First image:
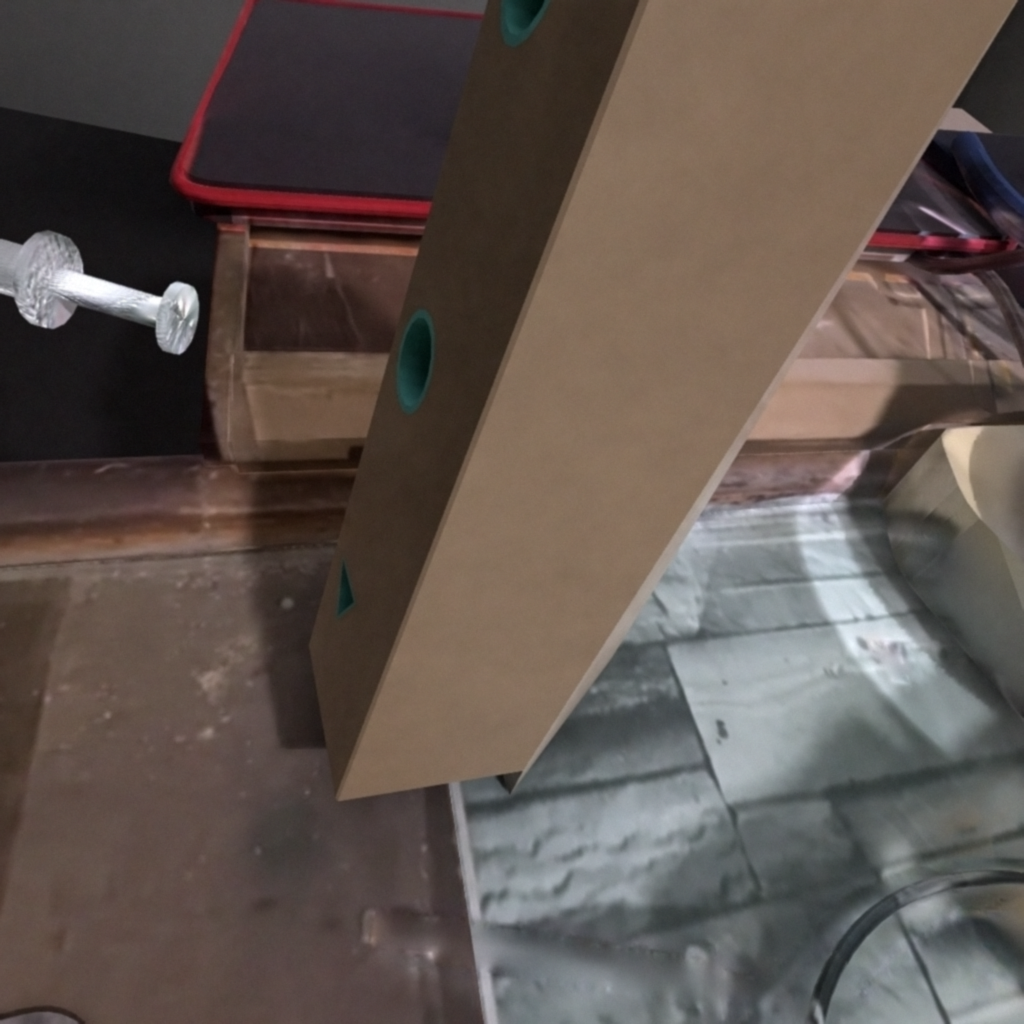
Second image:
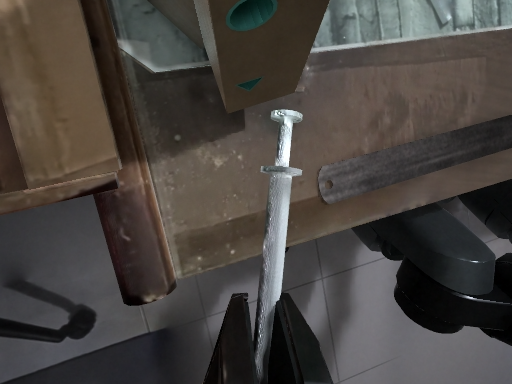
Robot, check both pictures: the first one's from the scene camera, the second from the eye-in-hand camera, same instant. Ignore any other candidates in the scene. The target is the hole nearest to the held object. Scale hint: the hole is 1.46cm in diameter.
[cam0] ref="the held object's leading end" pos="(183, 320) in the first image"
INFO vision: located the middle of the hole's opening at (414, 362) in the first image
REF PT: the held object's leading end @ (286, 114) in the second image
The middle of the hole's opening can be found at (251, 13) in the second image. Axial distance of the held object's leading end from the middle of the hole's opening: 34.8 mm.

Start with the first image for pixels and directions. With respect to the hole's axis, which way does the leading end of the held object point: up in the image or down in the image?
Down
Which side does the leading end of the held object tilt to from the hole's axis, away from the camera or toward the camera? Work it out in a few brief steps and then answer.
If it were straight, the held object would be seen about 88° from end-on
It's seen about 112° from end-on
Its back end leans 112 - 88 = 24° away from the camera, so its leading end points toward the camera
=> Toward
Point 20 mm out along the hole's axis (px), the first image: (291, 339)
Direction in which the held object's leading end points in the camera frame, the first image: [0.96, 0.26, 0.14]
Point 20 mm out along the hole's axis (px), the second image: (271, 70)
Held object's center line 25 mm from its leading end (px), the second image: (278, 193)
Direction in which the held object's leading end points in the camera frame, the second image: [0.10, -0.99, 0.03]
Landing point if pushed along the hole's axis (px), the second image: (251, 13)
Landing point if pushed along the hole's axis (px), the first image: (414, 362)
